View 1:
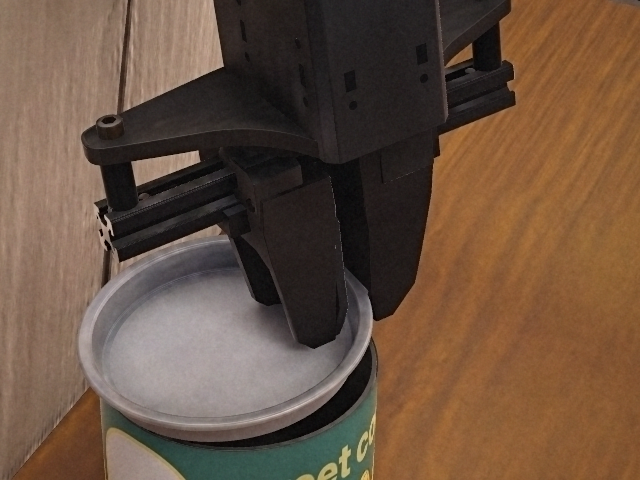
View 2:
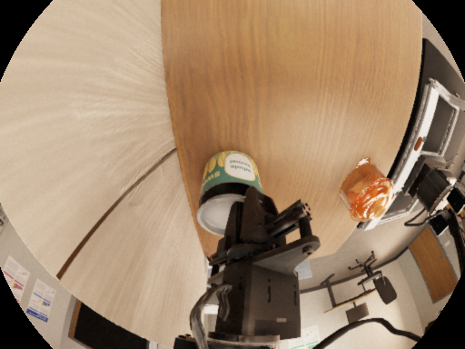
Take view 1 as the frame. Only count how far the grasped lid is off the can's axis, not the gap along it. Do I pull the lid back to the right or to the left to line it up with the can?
right

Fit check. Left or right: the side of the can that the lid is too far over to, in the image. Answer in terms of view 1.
Left

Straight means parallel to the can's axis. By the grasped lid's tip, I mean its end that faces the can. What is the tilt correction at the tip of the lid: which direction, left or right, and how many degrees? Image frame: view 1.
Left, 6°

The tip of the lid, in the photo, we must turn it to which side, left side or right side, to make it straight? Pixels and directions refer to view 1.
left

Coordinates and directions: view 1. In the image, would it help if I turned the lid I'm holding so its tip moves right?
No

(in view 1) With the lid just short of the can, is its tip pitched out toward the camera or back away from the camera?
Back away from the camera

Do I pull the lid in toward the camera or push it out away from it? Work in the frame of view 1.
Push it out away from the camera, 4.0 mm.
